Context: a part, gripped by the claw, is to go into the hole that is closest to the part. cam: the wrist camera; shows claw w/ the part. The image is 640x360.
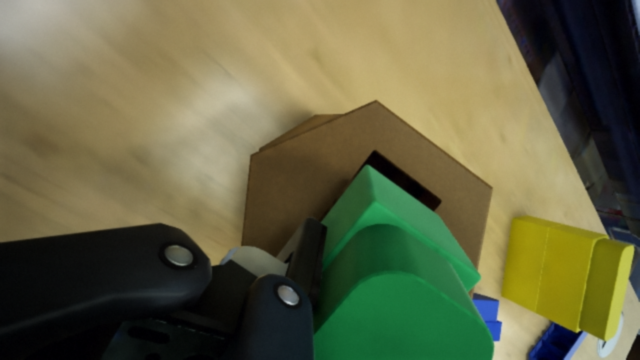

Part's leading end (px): [347, 257]
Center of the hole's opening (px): [356, 238]
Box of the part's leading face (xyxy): [265, 163, 440, 337]
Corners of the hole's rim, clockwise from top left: [374, 148], [442, 200], [339, 322], [277, 272]
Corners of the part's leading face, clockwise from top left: [366, 163], [440, 216], [332, 337], [265, 293]
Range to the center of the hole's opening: 13.2 cm
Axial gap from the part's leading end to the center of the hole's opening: 13 mm
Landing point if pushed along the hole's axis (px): [349, 247]
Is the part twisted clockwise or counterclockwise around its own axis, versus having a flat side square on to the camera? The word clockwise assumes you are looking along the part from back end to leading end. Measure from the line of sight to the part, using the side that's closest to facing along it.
Clockwise
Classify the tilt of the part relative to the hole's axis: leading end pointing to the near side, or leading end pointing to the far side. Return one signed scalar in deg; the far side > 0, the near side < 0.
-10
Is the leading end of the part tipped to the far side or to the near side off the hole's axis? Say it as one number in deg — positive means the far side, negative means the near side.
-10
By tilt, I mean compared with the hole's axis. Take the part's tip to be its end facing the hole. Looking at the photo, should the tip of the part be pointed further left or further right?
It should be pointed further right.
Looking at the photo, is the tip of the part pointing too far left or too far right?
It's pointing too far left.
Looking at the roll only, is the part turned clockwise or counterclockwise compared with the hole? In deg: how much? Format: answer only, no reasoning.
Counterclockwise, 1°
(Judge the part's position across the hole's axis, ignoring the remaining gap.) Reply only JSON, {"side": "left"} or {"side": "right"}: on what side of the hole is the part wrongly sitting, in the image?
{"side": "left"}
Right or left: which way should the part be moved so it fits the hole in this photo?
right
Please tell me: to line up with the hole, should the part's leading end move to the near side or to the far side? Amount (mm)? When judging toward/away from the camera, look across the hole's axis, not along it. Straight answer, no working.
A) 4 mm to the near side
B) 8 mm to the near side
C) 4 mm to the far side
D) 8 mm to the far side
A
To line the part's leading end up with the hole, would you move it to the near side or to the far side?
Near side
